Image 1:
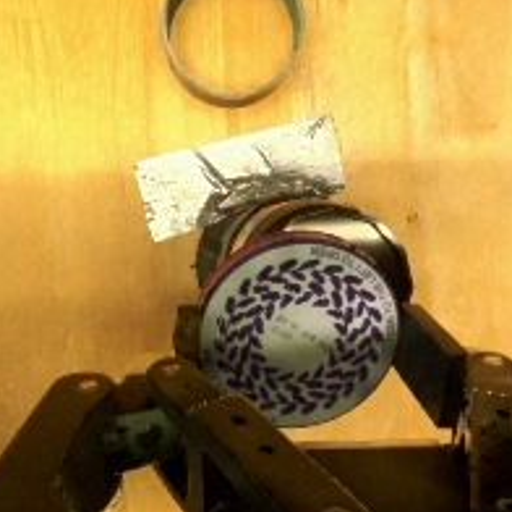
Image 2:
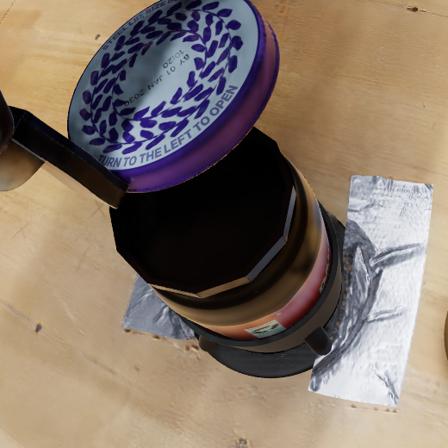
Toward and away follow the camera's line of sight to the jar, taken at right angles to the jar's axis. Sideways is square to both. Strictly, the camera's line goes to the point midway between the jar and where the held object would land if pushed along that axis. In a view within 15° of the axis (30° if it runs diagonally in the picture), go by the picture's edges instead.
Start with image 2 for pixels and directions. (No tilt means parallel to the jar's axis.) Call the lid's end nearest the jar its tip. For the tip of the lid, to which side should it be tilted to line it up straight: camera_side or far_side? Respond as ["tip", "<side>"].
["tip", "far_side"]
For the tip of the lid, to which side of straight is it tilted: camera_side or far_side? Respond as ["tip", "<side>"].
["tip", "camera_side"]
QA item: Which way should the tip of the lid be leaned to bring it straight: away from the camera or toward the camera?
The tip should be leaned 11° away from the camera.
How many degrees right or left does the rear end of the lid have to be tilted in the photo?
7° right.
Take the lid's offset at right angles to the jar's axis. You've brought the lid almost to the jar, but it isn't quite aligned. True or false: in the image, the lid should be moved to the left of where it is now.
True
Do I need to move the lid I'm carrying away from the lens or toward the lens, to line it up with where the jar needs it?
I need to move it toward the lens.
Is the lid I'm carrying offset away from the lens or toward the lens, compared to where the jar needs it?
It's offset away from the lens.
